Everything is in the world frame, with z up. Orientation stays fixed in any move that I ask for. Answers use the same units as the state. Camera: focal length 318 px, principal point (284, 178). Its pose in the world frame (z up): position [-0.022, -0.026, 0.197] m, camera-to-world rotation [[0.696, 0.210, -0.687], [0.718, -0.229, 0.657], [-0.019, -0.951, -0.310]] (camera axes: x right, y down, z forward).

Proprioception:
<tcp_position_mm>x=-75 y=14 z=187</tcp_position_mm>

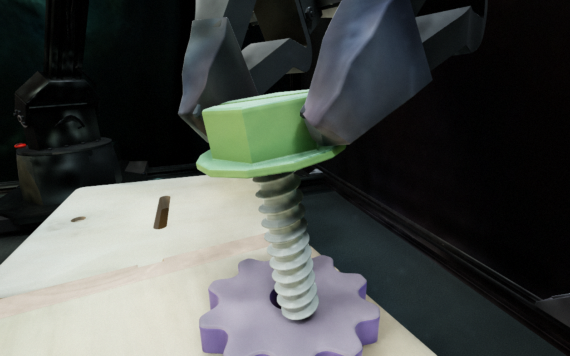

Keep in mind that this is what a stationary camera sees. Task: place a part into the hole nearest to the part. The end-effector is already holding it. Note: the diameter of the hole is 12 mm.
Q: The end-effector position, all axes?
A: x=-75 y=14 z=187
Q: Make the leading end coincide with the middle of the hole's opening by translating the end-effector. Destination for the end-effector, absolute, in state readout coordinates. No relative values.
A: x=-82 y=17 z=186
